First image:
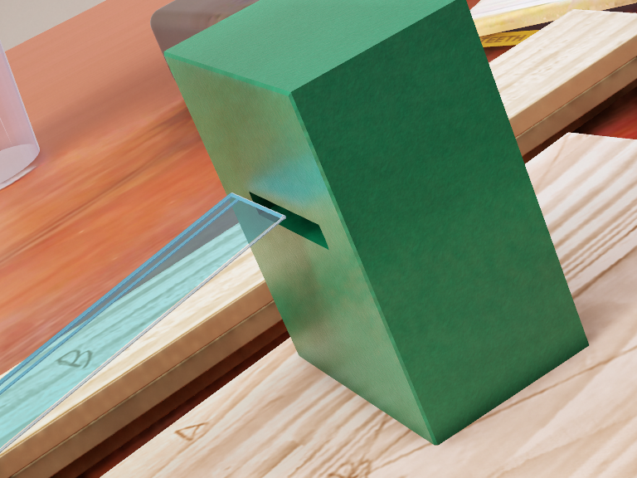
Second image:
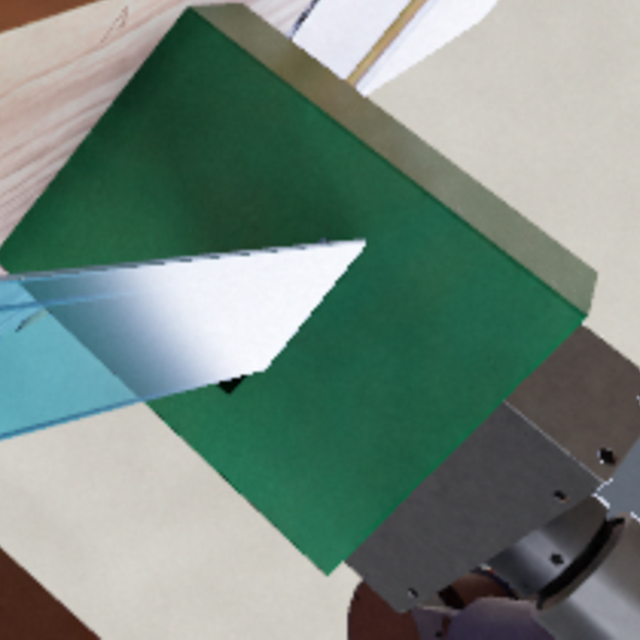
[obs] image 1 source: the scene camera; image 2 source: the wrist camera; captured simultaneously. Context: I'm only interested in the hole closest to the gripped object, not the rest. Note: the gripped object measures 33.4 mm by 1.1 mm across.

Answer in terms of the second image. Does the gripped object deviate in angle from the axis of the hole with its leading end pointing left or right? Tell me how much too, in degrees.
right, 8 degrees
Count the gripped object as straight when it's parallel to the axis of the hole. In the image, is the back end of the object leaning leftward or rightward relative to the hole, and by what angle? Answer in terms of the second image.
Leftward, 8°
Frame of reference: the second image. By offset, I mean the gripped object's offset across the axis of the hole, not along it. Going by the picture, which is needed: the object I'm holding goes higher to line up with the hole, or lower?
lower
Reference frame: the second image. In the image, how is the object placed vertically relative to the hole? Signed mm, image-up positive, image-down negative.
+4.0 mm
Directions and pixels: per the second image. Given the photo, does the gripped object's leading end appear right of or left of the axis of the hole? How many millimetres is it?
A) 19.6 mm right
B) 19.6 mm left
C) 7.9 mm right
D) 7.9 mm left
C
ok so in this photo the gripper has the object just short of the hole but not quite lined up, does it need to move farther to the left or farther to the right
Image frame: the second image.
farther to the left
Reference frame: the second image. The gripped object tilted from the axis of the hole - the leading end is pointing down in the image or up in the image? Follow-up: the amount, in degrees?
down, 6 degrees
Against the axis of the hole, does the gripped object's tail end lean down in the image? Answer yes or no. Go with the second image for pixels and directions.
no
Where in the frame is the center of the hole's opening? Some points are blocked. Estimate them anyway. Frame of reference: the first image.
(287, 219)
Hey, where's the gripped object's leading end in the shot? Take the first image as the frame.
(258, 203)
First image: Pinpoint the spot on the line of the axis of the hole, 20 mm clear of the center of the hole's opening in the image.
(215, 261)
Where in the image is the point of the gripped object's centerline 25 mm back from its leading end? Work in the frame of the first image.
(176, 270)
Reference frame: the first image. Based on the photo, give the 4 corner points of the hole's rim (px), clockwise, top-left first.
(248, 191), (319, 224), (329, 250), (258, 214)
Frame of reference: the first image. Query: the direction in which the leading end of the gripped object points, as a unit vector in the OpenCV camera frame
[0.75, -0.62, 0.22]
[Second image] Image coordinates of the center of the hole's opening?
(275, 317)
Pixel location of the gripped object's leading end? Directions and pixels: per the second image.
(313, 304)
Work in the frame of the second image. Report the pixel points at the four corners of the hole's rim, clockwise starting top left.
(323, 235), (352, 258), (228, 396), (202, 372)
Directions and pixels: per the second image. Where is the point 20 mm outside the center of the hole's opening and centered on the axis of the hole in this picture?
(250, 338)
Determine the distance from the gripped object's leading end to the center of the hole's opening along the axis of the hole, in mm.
2.5 mm
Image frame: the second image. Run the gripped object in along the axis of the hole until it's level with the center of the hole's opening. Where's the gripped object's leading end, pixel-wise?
(316, 302)
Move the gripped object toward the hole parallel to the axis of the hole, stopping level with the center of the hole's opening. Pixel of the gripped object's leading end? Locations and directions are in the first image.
(267, 198)
